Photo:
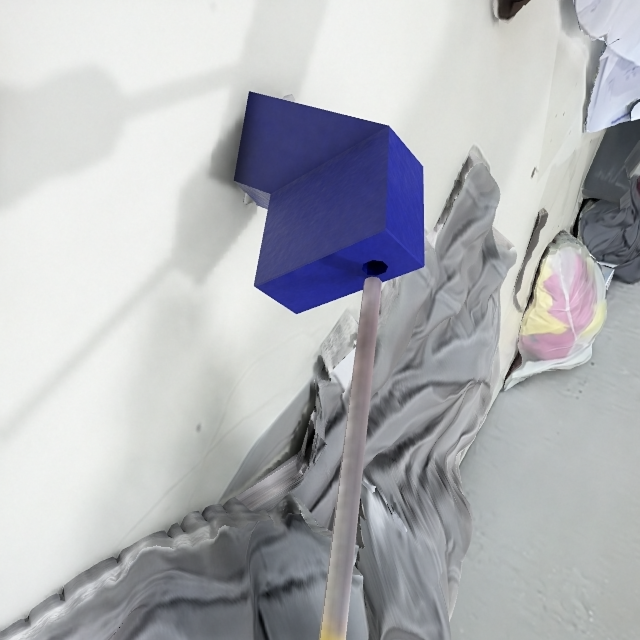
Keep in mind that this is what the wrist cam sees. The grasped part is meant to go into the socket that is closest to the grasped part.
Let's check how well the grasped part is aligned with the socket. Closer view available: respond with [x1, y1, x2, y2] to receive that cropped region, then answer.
[300, 220, 460, 380]
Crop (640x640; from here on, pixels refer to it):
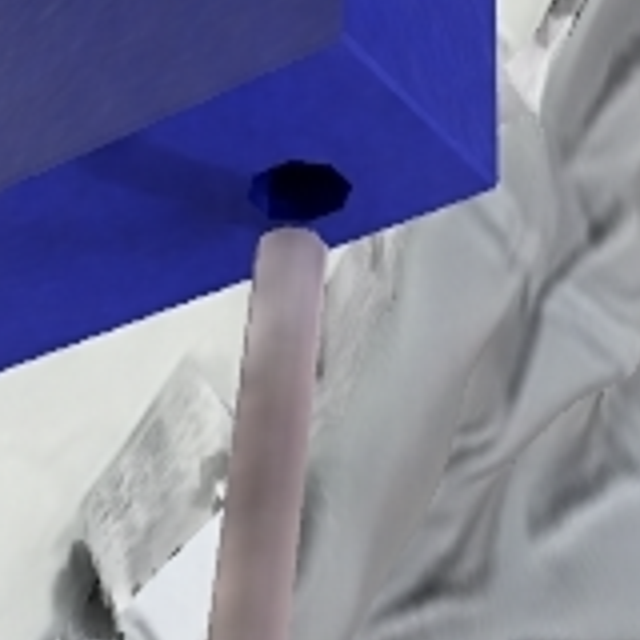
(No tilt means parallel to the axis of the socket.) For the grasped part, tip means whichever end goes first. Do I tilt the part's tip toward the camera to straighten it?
Yes.
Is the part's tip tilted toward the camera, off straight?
No.
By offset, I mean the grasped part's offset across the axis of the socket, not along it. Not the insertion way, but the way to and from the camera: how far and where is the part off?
2.2 mm too far from the camera
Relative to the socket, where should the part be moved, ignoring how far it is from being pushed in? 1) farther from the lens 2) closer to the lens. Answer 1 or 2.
2
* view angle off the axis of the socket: 54°
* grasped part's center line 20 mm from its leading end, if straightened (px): [278, 523]
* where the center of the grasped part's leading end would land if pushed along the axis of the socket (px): [293, 212]
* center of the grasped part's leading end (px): [291, 249]
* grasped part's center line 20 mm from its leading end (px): [257, 508]
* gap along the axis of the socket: 3.0 mm
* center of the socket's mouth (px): [298, 192]
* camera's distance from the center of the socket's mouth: 13.7 cm
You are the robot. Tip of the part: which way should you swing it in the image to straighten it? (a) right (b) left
b
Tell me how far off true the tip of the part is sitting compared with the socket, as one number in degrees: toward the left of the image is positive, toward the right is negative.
-4°
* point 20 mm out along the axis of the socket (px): [286, 462]
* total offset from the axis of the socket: 2.3 mm
